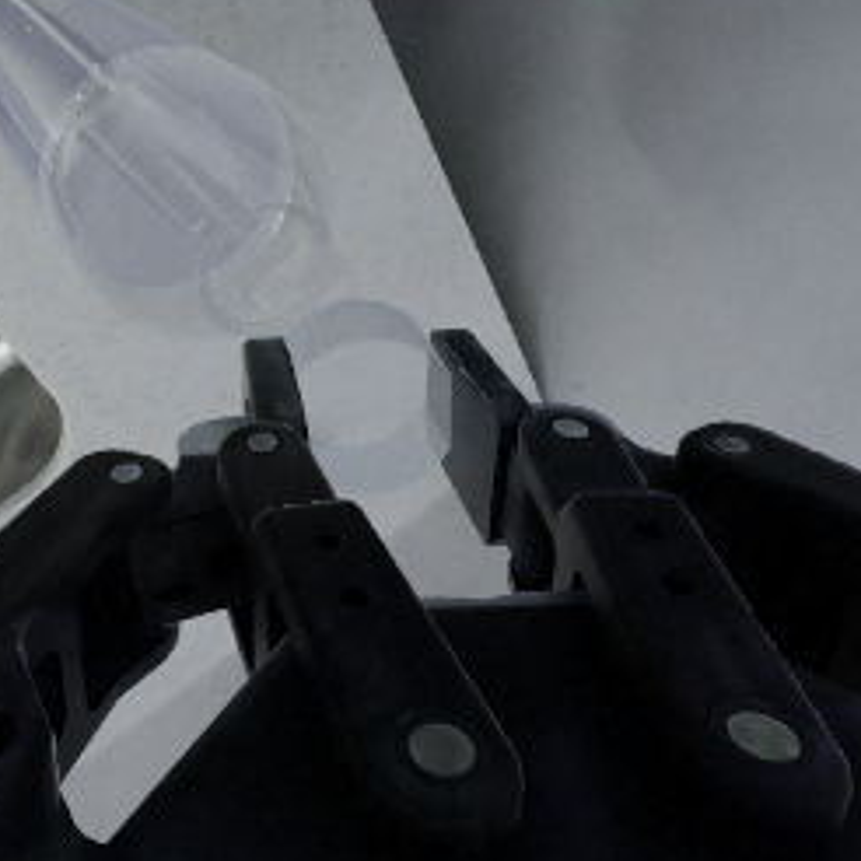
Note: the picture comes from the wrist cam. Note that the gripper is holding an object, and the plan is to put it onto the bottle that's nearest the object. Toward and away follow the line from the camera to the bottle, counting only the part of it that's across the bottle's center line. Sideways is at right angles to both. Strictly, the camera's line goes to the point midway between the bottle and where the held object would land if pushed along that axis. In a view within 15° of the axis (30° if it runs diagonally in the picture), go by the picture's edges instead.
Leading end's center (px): [353, 374]
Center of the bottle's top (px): [270, 274]
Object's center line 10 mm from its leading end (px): [363, 400]
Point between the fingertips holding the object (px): [352, 377]
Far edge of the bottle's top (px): [313, 316]
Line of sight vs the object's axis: 28°
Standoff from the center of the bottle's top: 44 mm
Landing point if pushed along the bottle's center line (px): [258, 280]

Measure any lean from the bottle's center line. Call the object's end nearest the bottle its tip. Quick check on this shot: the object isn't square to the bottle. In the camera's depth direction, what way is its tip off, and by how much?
Away from the camera, 16°

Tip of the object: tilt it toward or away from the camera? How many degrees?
Toward, 16°
